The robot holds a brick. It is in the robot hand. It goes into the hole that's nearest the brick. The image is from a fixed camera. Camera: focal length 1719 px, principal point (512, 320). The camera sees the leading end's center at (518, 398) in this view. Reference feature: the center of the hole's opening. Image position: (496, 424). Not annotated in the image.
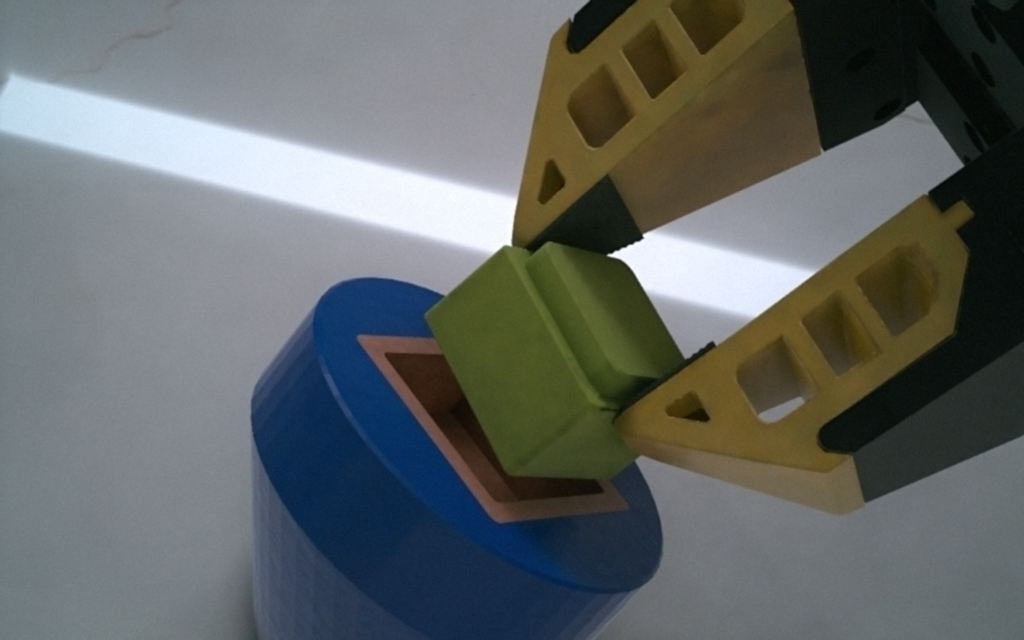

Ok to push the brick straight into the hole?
No. Swing the brick's tail end 9 degrees left and 2 degrees to the far side, pivoting on its leading end. Twist it 3 degrees counterclockwise, as seen from its tail end. Then push it straight in.
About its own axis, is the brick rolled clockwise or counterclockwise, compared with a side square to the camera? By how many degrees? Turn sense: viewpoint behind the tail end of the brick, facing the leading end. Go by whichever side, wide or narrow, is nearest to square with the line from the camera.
clockwise, 24 degrees
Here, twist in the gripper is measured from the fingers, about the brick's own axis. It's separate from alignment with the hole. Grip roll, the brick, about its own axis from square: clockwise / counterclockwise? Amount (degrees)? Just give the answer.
clockwise, 1 degree
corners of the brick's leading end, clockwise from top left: (421, 313), (529, 331), (611, 480), (506, 476)
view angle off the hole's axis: 65 degrees
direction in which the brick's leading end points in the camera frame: [-0.70, 0.59, 0.41]
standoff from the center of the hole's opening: 6.1 mm
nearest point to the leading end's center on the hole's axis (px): (518, 399)
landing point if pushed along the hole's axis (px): (497, 424)
